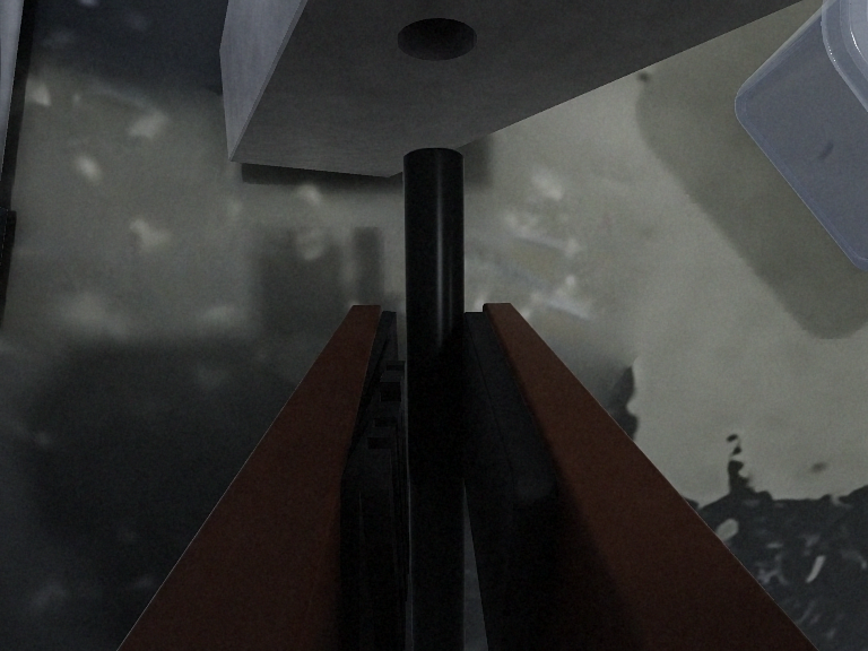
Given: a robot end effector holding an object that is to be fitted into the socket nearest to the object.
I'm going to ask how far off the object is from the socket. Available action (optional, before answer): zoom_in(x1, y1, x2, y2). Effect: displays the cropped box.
zoom_in(170, 0, 640, 470)
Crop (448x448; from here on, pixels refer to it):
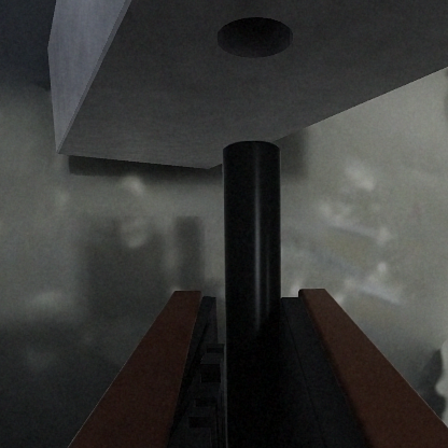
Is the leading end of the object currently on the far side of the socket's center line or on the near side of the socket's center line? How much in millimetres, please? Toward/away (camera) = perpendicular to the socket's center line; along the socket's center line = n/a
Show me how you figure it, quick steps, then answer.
Leading end at [251, 147], socket at [254, 39]
Gap along the axis ≈ 12.4 mm
Pushed straight in, it lands at [250, 60]
Its miss has a component of 20.6 px to the far side
Scale that way ≈ 3.5 px/mm
Offset = 20.6 / 3.5 = 5.9 mm
=> Far side, 5.9 mm
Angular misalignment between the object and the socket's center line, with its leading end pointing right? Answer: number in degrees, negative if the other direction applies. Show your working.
Leading end at [251, 147]
30 mm back along its center line: [253, 340]
If it were straight, that would be at [254, 339]
The difference has a component of 0.6 px left
At about 6.11 px/mm, that's 0.6 / 6.11 = 0.1 mm
Its back end leans asin(0.1 / 30) = 0° that way
=> 0
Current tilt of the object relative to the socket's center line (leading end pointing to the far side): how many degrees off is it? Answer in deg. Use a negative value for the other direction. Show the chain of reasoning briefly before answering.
Leading end at [251, 147]
30 mm back along its center line: [253, 340]
If it were straight, that would be at [254, 339]
The difference has a component of 1.1 px to the near side
At about 1.35 px/mm, that's 1.1 / 1.35 = 0.8 mm
Its back end leans asin(0.8 / 30) = 2° that way, so its leading end points to the far side
=> +2
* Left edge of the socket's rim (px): [216, 40]
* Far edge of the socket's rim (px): [254, 57]
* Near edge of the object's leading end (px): [251, 138]
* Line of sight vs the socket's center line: 64°
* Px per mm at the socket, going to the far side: 3.9
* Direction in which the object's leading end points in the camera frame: [-0.01, -0.99, -0.12]
